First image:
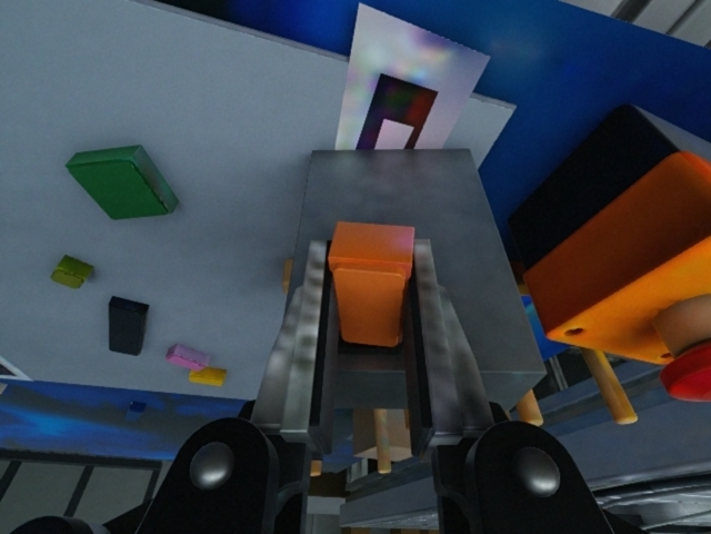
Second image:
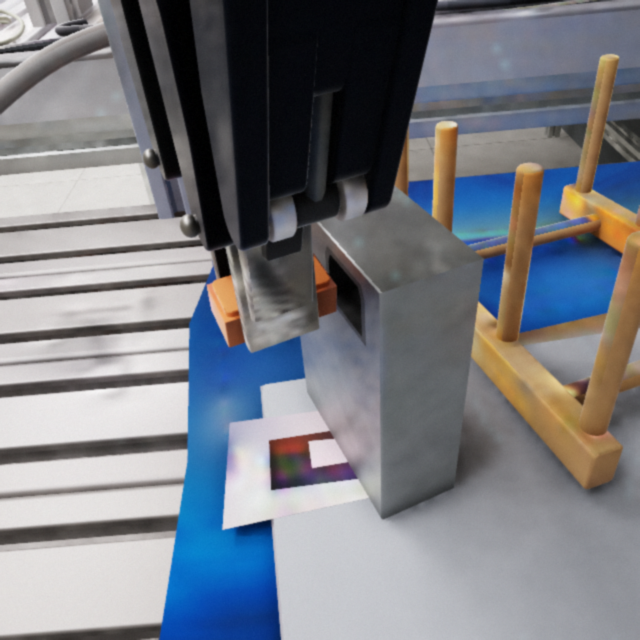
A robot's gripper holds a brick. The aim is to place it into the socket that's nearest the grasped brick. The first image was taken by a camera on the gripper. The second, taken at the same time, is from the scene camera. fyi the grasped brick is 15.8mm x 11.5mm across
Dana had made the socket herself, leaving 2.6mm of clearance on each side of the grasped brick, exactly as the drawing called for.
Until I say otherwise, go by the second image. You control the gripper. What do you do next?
Twist the brick 7 degrees counterclockwise, as seen from its back end. Move the brick 6 mm down in the image. Then push it straight in.
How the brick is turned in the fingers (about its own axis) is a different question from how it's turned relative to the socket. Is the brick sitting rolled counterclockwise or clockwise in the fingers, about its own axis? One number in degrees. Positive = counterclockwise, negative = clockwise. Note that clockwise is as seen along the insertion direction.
-7
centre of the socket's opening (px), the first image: (358, 320)
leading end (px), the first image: (372, 326)
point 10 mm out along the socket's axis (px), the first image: (357, 300)
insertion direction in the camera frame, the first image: [0.02, 0.63, 0.77]
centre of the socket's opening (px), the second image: (344, 293)
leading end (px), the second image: (325, 278)
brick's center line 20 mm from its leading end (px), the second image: (258, 300)
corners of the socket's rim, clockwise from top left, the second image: (327, 251), (360, 290), (362, 337), (331, 296)
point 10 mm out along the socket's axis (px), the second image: (312, 304)
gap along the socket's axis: 4 mm
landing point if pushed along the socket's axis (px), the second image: (338, 274)
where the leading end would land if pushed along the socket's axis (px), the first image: (371, 334)
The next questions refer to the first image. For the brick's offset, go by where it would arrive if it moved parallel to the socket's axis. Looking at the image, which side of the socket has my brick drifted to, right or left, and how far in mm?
Right, 4 mm
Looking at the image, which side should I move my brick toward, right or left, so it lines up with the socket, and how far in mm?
Left, 4 mm
